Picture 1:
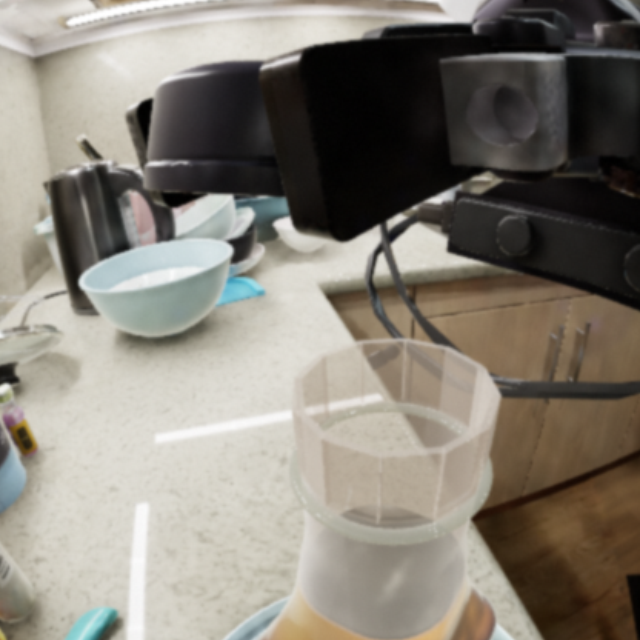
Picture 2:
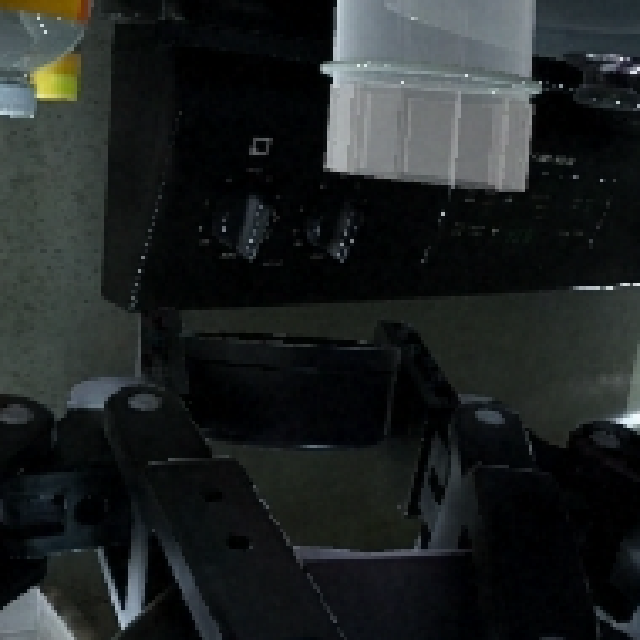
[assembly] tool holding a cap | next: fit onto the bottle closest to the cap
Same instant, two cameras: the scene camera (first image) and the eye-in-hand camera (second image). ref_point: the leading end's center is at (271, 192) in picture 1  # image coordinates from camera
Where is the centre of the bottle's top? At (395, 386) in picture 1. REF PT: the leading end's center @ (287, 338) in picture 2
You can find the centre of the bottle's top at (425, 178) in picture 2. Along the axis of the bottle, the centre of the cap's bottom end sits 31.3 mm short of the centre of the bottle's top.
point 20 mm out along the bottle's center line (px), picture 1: (398, 272)
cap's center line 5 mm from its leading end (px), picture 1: (274, 162)
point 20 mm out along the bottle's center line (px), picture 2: (413, 292)
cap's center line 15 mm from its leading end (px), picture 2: (281, 420)
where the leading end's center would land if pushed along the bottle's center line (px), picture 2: (304, 165)
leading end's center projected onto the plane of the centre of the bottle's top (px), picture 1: (288, 359)
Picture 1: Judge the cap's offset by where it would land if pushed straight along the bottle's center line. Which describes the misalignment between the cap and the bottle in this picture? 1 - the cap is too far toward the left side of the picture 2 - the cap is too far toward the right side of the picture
1
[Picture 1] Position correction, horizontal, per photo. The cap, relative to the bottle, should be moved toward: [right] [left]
Right
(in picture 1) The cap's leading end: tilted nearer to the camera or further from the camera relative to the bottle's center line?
nearer
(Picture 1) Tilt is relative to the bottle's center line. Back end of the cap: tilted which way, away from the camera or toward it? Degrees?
Away from the camera, 7°
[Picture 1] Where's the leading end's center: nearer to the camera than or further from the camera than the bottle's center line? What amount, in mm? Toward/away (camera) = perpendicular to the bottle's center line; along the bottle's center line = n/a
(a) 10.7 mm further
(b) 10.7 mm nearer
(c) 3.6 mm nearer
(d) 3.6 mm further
a
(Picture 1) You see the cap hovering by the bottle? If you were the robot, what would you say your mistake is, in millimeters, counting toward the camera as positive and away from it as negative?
-10.7 mm
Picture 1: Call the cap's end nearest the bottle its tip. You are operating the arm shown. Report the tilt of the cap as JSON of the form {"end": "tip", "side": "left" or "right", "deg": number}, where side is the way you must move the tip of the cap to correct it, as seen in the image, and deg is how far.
{"end": "tip", "side": "right", "deg": 9}
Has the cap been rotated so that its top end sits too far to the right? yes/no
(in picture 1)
yes
